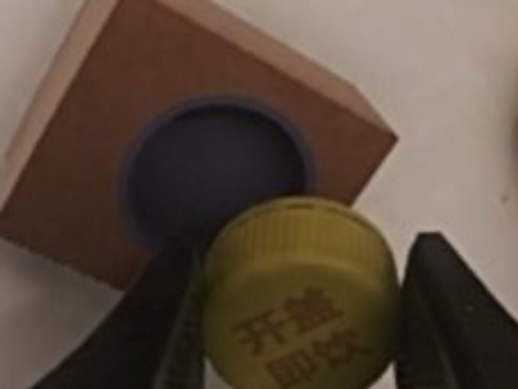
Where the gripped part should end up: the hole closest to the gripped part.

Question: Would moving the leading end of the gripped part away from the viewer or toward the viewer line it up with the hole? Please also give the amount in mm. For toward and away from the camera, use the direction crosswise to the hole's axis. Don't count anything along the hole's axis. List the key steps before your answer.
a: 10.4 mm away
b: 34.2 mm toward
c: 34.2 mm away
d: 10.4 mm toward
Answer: Leading end at (300, 279), hole at (217, 189)
Gap along the axis ≈ 18.8 mm
Pushed straight in, it lands at (276, 222)
Its miss has a component of 50.9 px away from the viewer
Scale that way ≈ 4.91 px/mm
Offset = 50.9 / 4.91 = 10.4 mm
=> d
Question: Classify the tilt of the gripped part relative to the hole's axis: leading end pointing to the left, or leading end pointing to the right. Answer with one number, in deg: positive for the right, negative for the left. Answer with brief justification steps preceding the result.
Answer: Leading end at (300, 279)
10 mm back along its center line: (301, 317)
If it were straight, that would be at (315, 315)
The difference has a component of 14.3 px to the left
At about 6.69 px/mm, that's 14.3 / 6.69 = 2.1 mm
Its back end leans asin(2.1 / 10) = 12° that way, so its leading end points to the right
=> 12
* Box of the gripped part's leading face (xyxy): [204, 195, 396, 352]
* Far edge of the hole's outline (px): (244, 260)
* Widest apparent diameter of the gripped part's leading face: 192 px
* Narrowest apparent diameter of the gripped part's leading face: 156 px
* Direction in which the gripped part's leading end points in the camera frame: [0.02, -0.41, 0.91]
